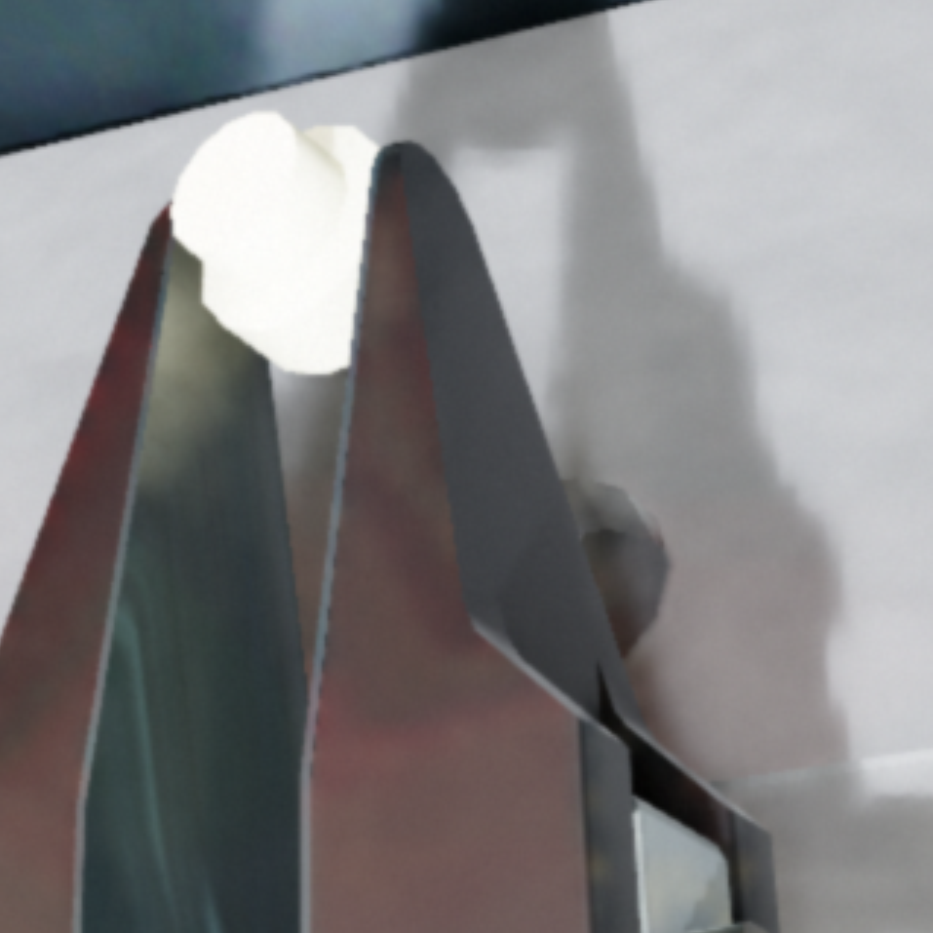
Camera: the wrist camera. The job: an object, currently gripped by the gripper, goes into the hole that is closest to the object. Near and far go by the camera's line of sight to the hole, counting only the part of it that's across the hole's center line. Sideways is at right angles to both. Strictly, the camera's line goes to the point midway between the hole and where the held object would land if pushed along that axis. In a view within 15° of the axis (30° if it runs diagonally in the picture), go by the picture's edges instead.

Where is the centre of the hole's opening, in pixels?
[546, 586]

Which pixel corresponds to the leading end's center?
[356, 278]

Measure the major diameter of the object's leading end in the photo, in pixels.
230 px

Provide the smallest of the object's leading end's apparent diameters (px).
143 px

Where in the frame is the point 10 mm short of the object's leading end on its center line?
[233, 181]

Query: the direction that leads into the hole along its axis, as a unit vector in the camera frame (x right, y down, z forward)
[0.35, 0.66, 0.67]

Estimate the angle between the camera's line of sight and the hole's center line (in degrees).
39°

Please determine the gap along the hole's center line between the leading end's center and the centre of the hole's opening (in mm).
35.2 mm

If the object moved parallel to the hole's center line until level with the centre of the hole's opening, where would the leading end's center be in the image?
[585, 636]

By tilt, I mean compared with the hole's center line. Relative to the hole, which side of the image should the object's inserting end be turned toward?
Left

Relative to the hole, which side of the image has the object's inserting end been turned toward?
Right

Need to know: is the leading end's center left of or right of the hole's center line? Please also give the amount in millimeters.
Right, 0.4 mm

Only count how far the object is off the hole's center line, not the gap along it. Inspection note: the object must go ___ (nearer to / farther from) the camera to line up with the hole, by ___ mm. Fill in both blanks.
Farther from, 4.9 mm
